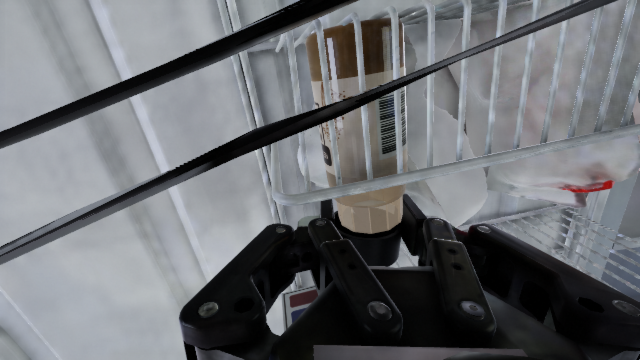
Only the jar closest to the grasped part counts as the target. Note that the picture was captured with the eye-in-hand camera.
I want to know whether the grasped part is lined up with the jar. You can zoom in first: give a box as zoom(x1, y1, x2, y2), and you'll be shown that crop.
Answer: zoom(280, 170, 410, 300)
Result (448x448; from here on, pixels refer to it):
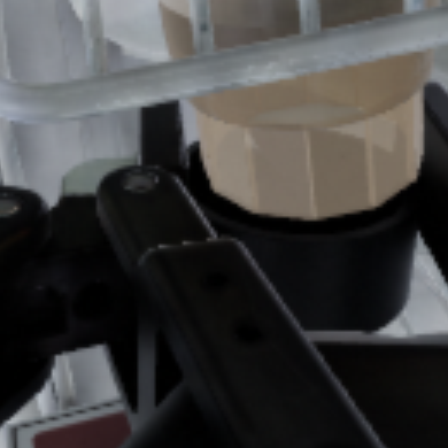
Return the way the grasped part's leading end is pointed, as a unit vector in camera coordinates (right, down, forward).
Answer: [0.00, -0.94, -0.33]
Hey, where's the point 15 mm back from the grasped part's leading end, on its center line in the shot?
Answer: x=288, y=248
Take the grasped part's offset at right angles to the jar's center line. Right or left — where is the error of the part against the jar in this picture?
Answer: Left
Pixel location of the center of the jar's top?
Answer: x=310, y=155
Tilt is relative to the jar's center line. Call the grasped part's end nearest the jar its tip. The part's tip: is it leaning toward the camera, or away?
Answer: away
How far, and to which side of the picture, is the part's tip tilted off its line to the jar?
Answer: 7° to the right
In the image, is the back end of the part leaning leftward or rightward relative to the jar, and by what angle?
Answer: Leftward, 7°
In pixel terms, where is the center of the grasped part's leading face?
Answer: x=293, y=175
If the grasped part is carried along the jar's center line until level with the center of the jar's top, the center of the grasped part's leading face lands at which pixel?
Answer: x=291, y=155
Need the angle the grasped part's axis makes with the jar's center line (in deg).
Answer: 10
